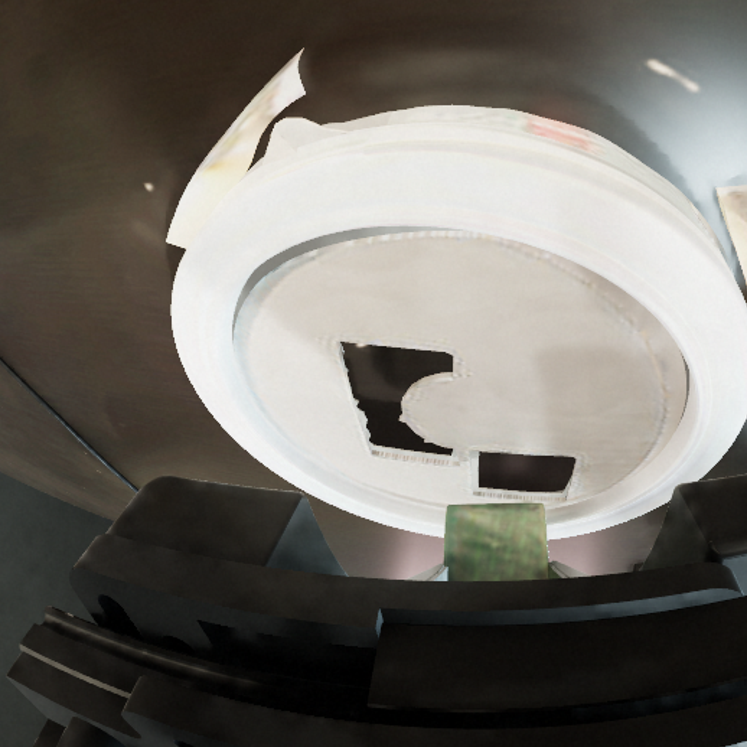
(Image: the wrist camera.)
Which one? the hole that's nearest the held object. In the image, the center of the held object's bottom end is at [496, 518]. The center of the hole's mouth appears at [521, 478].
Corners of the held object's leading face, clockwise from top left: [444, 502], [545, 500], [541, 530], [454, 532]
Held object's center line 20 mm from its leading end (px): [497, 576]
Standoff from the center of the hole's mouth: 22.2 mm
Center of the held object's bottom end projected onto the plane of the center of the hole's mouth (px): [502, 460]
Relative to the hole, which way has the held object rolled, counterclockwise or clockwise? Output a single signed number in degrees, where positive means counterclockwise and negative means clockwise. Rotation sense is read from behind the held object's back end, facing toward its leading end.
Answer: 1
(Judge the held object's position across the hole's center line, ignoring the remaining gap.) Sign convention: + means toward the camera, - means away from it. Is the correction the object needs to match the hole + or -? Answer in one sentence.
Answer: The correction is -.
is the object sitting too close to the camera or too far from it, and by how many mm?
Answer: too close to the camera, 11.7 mm
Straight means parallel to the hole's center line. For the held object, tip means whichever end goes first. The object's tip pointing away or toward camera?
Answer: toward
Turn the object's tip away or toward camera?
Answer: away
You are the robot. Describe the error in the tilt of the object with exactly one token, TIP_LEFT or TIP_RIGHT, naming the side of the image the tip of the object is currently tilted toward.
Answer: TIP_LEFT
